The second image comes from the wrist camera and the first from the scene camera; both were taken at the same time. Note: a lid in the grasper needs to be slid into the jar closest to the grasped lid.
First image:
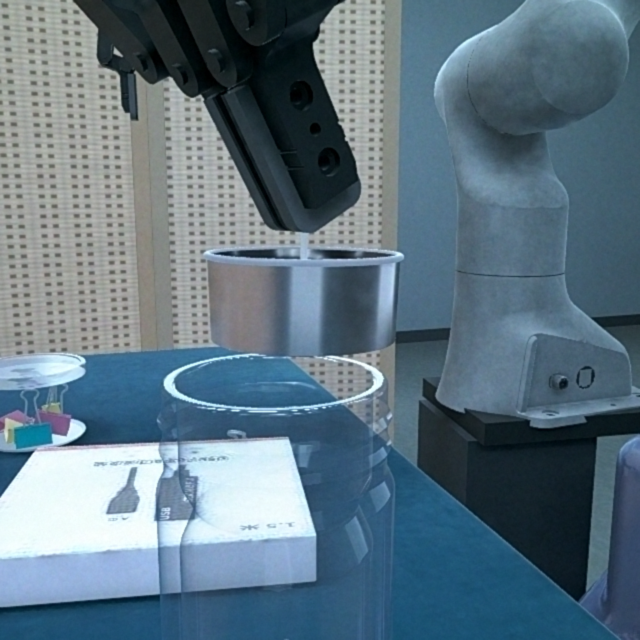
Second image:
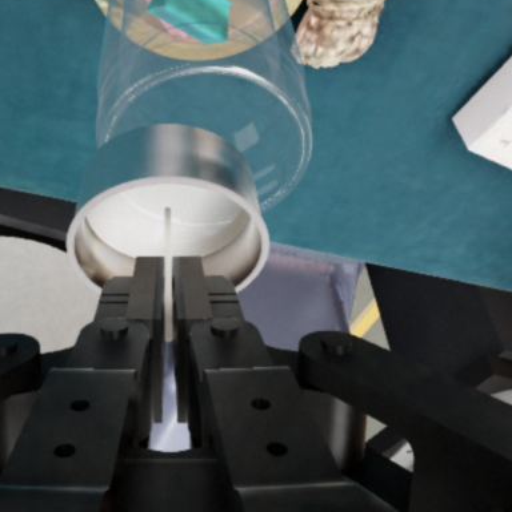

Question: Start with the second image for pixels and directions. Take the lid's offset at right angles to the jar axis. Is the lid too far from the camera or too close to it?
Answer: Too far from the camera, by 2 mm.

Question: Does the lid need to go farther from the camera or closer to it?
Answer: Closer to the camera, by 2 mm.

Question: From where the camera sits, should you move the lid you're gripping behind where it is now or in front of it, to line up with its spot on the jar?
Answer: In front

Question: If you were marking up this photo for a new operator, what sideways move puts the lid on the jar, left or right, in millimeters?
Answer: Right, 11 mm

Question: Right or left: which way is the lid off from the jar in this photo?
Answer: It's off to the left.
